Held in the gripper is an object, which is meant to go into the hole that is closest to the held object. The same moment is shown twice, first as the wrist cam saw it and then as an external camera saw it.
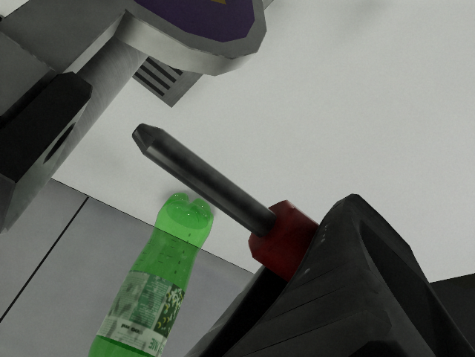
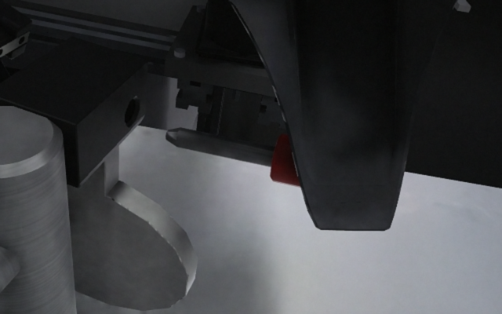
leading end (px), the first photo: [135, 128]
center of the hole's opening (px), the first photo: [57, 141]
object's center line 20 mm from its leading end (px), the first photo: [217, 188]
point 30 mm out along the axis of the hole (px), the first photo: [190, 225]
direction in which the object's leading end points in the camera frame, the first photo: [-0.77, -0.58, -0.26]
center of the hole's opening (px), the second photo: [131, 111]
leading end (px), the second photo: [166, 134]
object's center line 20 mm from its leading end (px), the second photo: [229, 148]
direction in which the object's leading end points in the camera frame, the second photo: [-0.97, -0.20, 0.13]
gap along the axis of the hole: 9.5 mm
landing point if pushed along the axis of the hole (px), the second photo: [139, 125]
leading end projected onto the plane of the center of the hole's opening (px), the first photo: [91, 97]

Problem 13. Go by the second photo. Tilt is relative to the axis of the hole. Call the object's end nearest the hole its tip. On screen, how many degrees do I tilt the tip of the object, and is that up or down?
7°, up

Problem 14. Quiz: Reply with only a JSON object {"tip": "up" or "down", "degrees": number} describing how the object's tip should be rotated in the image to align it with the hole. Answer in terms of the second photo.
{"tip": "up", "degrees": 7}

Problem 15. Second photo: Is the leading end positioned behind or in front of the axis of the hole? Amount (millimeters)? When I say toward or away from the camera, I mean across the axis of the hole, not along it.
9.5 mm behind

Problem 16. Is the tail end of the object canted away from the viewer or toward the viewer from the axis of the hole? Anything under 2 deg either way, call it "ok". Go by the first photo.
toward

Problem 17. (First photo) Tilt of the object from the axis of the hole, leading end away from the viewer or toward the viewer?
away

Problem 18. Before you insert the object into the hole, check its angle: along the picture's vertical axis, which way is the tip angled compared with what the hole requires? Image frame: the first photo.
Up

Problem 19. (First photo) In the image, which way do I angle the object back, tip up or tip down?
Tip down
